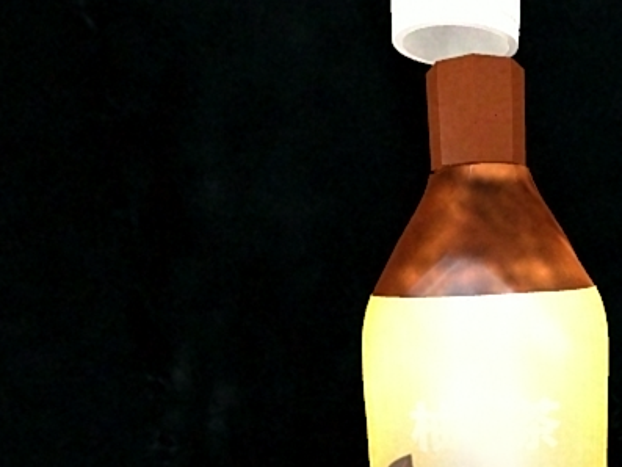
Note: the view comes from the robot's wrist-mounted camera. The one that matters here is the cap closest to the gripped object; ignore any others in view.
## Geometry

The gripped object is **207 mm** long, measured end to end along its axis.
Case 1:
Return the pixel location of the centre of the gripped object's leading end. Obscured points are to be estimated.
(474, 71)

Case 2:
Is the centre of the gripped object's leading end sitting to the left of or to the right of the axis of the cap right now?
Right

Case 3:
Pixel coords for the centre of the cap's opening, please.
(455, 46)

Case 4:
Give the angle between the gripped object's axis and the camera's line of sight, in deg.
73°

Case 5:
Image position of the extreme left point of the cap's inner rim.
(401, 44)

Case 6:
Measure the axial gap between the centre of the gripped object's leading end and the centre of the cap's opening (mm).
4.5 mm

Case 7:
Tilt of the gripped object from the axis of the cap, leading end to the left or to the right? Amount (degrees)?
Left, 4°

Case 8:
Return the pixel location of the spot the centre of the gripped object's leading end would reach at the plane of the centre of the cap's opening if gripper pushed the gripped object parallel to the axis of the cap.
(475, 50)

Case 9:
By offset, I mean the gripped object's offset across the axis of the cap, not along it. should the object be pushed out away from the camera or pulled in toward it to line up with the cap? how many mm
pulled in toward the camera, 1.8 mm

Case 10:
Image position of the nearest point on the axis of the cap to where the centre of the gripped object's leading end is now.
(455, 68)
